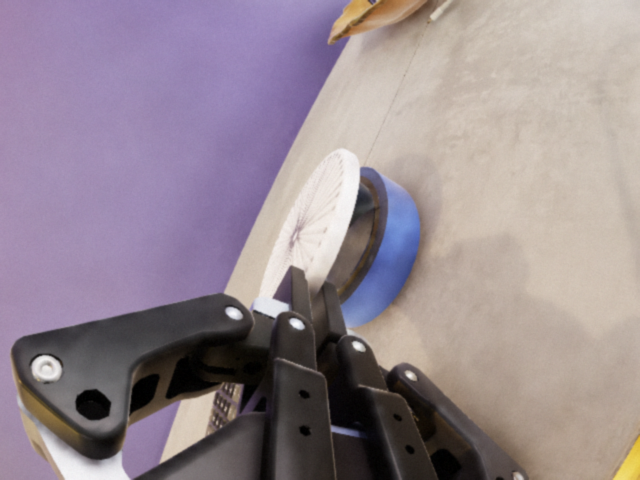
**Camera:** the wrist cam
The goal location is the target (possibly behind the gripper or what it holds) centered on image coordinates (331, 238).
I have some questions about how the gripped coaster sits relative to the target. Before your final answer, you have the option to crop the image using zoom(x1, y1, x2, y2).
zoom(170, 80, 500, 410)
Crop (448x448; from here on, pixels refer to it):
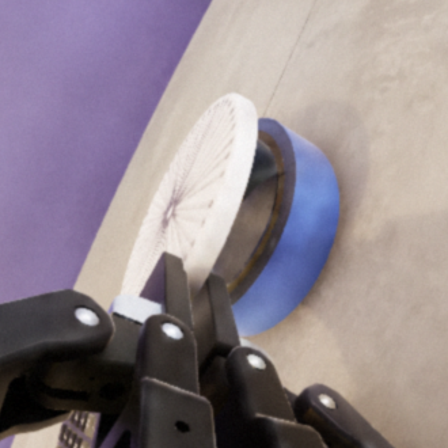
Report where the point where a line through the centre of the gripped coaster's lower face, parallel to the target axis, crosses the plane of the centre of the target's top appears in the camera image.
(225, 238)
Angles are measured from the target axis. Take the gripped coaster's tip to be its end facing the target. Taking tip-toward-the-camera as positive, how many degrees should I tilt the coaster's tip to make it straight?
-10 degrees
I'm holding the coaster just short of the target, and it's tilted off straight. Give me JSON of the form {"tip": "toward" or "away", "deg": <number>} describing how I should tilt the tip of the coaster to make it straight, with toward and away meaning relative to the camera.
{"tip": "away", "deg": 10}
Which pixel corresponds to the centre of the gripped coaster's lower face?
(187, 220)
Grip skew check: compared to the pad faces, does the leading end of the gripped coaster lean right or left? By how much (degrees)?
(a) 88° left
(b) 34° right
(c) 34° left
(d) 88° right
d
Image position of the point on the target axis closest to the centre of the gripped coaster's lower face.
(183, 197)
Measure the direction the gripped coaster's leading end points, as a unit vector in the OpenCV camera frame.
[0.88, 0.40, 0.28]
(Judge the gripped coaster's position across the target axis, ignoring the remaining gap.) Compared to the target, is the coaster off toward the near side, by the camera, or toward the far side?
Toward the near side, 13.6 mm.
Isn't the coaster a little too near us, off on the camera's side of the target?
Yes
